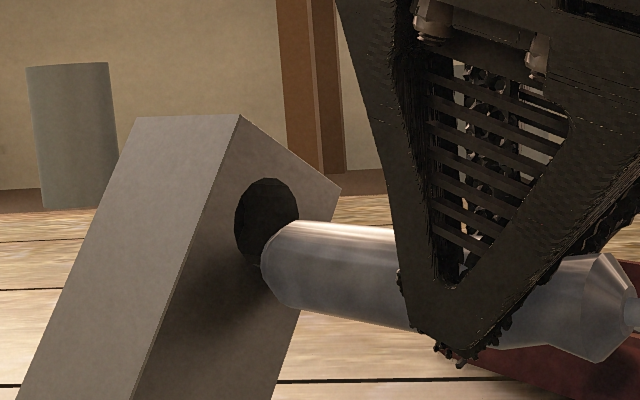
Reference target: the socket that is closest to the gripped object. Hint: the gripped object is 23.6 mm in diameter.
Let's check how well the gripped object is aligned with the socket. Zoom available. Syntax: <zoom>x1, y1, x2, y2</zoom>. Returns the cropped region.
<zoom>100, 100, 400, 400</zoom>
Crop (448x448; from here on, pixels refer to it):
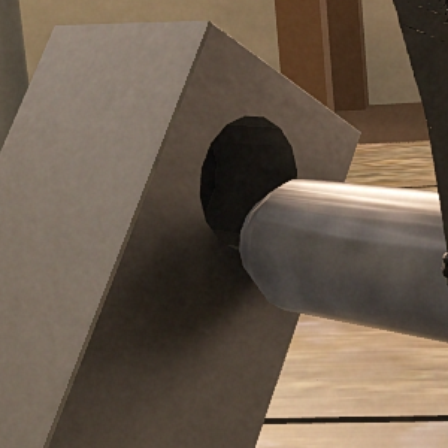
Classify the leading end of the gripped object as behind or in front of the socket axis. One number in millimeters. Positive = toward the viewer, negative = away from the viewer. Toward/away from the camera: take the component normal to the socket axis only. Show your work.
Leading end at (266, 239), socket at (250, 182)
Gap along the axis ≈ 3.0 mm
Pushed straight in, it lands at (255, 238)
Its miss has a component of 12.1 px away from the viewer
Scale that way ≈ 3.83 px/mm
Offset = 12.1 / 3.83 = 3.2 mm
Answer: -3.2
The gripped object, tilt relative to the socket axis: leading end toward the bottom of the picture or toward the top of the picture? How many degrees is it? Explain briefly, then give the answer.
Leading end at (266, 239)
30 mm back along its center line: (393, 258)
If it were straight, that would be at (393, 259)
The difference has a component of 1.4 px toward the top of the picture
At about 6.0 px/mm, that's 1.4 / 6.0 = 0.2 mm
Its rear end leans asin(0.2 / 30) = 0° that way
Answer: 0°
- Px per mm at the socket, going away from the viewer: 3.9
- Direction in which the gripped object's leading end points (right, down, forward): [-0.75, -0.05, 0.66]
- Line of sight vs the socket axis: 44°
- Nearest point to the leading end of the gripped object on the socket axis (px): (262, 184)
